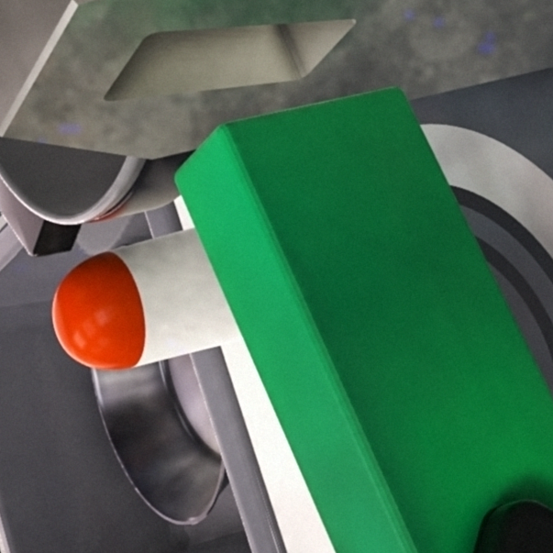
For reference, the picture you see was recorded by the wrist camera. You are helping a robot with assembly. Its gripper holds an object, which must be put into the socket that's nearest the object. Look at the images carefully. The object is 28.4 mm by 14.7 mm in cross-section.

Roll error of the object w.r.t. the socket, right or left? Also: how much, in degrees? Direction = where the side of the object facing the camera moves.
0°
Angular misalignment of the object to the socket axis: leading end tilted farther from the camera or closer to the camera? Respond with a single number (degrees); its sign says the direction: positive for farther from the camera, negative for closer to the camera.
-3
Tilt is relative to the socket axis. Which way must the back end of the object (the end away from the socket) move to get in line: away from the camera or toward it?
Toward it
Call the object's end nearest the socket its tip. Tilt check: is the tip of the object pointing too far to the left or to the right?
left
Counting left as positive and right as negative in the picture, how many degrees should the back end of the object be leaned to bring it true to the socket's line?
2°
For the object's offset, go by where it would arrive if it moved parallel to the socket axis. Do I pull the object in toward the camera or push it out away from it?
Pull it in toward the camera, 3.4 mm.
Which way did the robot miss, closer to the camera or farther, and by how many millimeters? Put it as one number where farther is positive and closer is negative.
+3.4 mm
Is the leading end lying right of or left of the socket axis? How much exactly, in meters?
0.0032 m right
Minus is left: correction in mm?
-3.2 mm
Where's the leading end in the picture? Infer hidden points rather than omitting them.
[289, 126]
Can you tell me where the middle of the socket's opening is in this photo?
[235, 58]
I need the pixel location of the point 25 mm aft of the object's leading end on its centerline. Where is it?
[373, 306]
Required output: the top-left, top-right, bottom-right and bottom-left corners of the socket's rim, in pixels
[147, 32], [360, 18], [303, 79], [100, 102]
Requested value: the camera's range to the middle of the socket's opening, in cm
13.0 cm
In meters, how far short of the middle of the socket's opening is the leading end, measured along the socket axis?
0.0097 m
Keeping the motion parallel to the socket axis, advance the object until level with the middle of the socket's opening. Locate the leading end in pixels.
[262, 59]
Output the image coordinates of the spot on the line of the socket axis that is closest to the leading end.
[262, 127]
